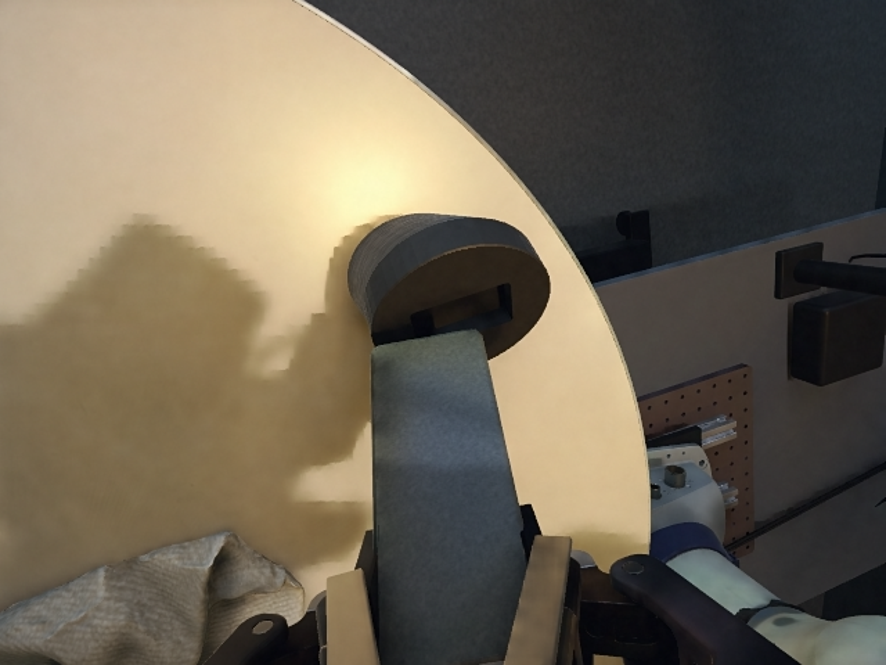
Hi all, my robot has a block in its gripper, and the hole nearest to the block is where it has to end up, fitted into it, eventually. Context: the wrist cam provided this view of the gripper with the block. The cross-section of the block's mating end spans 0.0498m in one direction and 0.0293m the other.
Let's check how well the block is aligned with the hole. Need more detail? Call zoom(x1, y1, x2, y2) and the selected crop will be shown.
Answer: zoom(200, 115, 750, 665)
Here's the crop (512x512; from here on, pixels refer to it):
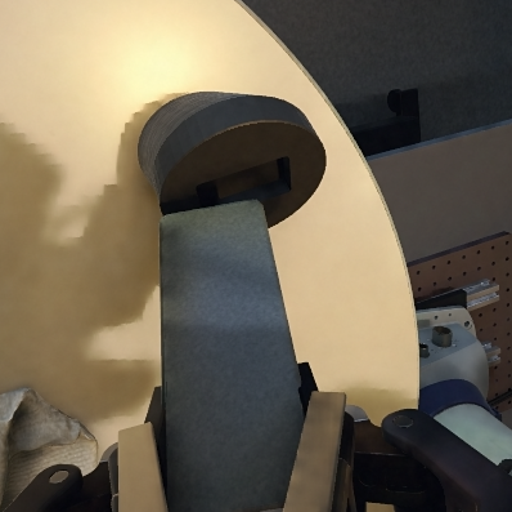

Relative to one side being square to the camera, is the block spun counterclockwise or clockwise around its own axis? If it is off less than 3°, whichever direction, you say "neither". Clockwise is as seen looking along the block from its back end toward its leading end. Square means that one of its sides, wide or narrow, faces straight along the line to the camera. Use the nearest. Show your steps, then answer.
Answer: Across its leading end, its midline runs from [168, 232] to [260, 216]
Square to the camera, that would run from [168, 229] to [260, 218]
So it's rolled about 4° counterclockwise
=> counterclockwise

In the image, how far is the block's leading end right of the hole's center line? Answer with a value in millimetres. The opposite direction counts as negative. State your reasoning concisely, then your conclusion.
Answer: Leading end at [214, 224], hole at [245, 188]
Gap along the axis ≈ 22.4 mm
Pushed straight in, it lands at [203, 190]
Its miss has a component of 40.7 px left
Scale that way ≈ 1.88 px/mm
Offset = 40.7 / 1.88 = 21.6 mm
=> -21.6

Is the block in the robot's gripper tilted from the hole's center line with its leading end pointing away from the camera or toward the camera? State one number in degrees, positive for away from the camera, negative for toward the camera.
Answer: 7

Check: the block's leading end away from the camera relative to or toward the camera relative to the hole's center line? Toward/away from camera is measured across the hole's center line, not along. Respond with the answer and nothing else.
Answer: toward

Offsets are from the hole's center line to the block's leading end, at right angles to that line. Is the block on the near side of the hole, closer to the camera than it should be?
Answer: Yes

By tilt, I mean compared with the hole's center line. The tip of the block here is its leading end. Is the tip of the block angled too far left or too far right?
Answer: Too far right

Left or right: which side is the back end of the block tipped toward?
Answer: Left

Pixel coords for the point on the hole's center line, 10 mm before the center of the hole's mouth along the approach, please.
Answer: [251, 202]

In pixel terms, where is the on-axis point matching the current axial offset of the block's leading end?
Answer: [259, 220]

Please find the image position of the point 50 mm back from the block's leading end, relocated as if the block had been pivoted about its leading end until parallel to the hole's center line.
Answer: [245, 314]

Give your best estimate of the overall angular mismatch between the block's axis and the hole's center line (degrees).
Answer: 11°
